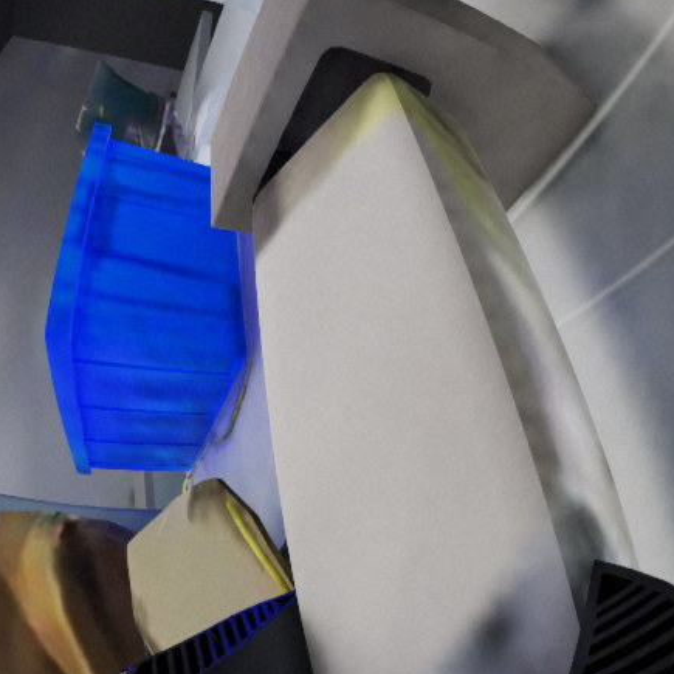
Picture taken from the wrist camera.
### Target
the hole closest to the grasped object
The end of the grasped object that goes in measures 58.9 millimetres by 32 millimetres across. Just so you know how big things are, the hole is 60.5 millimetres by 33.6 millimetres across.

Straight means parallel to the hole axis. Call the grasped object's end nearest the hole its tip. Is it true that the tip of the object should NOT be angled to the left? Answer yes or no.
no
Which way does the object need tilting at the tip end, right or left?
Left
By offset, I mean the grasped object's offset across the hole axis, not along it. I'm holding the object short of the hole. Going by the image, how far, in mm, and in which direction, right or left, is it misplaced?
3.0 mm, right
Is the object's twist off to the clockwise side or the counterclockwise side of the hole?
clockwise
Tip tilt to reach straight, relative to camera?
2° away from the camera.
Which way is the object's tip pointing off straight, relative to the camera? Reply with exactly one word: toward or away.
toward
